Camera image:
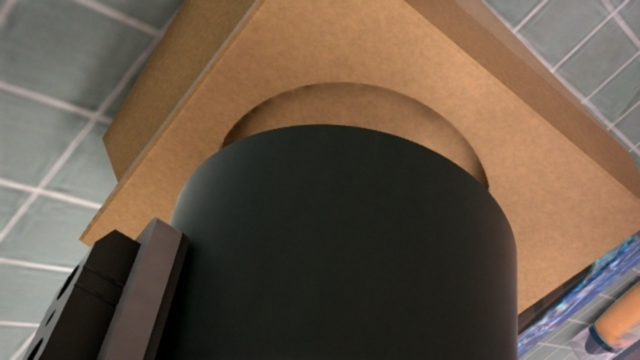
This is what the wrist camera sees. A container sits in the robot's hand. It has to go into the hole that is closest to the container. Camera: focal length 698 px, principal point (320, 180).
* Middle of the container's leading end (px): (339, 261)
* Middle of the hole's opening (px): (346, 211)
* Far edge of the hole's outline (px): (328, 312)
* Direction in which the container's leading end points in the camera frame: [0.15, -0.66, 0.74]
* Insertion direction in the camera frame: [0.14, -0.54, 0.83]
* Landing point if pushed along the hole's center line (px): (354, 176)
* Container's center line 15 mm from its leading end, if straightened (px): (331, 307)
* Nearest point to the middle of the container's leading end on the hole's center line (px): (330, 299)
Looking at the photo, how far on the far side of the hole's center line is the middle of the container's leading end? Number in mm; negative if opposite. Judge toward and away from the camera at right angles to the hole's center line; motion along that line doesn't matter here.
-12.0
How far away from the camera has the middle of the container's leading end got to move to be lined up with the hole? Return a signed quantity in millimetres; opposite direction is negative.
+12.0
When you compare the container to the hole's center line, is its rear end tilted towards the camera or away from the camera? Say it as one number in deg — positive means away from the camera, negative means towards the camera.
+9
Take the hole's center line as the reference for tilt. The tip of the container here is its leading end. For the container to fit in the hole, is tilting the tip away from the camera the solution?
Yes
